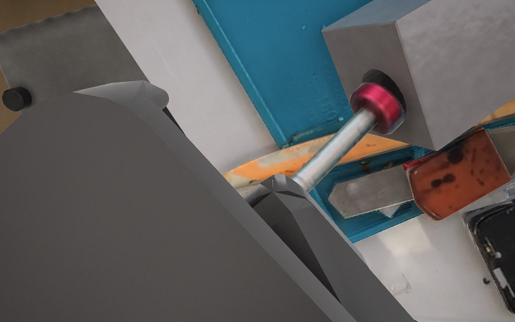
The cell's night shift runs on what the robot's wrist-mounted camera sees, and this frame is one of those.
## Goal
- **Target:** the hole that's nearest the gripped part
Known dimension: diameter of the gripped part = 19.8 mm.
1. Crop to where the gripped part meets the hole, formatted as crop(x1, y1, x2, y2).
crop(220, 0, 440, 220)
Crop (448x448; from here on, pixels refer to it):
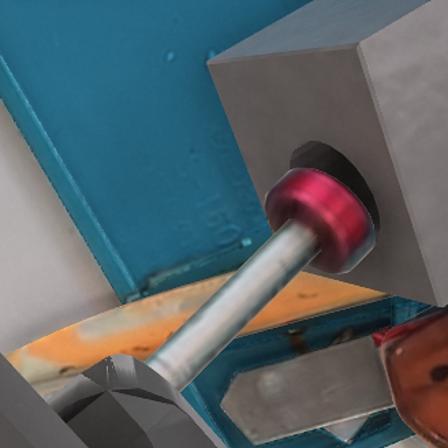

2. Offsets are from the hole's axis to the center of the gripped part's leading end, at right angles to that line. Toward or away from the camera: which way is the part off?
Toward the camera

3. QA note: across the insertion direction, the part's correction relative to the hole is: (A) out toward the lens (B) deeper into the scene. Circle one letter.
B

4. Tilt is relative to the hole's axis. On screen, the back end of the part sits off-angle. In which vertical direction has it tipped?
Down

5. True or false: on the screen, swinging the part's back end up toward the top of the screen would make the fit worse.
False

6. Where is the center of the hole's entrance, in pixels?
(332, 198)

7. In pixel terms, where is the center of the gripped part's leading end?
(331, 208)

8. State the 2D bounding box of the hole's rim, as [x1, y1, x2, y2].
[289, 140, 380, 254]

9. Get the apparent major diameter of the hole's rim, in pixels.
128

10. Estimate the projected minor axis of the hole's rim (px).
69

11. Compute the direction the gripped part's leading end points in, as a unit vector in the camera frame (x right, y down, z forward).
[0.71, -0.68, 0.19]

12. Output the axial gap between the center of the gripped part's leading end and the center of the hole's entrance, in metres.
0.004

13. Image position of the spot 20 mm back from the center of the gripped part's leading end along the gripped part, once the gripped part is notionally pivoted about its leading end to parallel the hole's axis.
(241, 265)

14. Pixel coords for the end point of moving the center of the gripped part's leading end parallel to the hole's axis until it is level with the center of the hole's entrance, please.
(346, 198)
